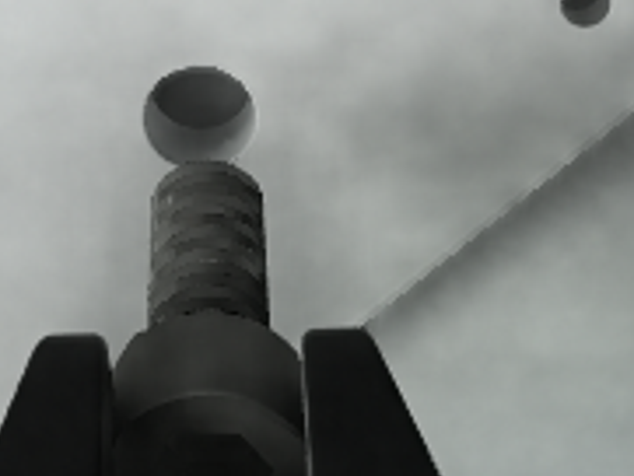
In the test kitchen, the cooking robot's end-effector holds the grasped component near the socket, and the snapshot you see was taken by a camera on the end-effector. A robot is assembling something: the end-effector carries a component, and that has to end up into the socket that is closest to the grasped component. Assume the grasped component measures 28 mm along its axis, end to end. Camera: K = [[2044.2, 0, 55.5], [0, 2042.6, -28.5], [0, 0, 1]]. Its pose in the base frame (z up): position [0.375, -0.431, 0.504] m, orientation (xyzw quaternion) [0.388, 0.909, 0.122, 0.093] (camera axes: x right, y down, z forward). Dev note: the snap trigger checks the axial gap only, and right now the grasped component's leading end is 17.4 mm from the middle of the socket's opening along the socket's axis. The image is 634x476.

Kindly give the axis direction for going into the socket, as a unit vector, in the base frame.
[0.00, 0.00, -1.00]

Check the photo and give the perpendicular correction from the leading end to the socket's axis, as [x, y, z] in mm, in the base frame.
[0.7, -0.2, 0.0]

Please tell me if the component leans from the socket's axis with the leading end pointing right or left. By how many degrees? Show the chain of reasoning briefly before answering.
Leading end at (206, 201)
20 mm back along its center line: (209, 383)
If it were straight, that would be at (205, 327)
The difference has a component of 5.1 px right
At about 15.67 px/mm, that's 5.1 / 15.67 = 0.3 mm
Its back end leans asin(0.3 / 20) = 1° that way, so its leading end points left
Final answer: Left, 1 deg

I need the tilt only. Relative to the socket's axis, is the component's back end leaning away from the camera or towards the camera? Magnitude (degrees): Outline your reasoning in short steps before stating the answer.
If it were straight, the component would be seen about 23° from end-on
It's seen about 36° from end-on
Its back end leans 36 - 23 = 13° away from the camera, so its leading end points towards the camera
Final answer: Away, 13 deg

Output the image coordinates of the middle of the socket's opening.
(199, 118)

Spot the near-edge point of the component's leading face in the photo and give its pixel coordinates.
(207, 154)

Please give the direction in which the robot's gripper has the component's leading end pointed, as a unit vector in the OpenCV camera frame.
[0.06, -0.49, 0.87]

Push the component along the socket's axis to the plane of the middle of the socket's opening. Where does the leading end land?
(207, 115)
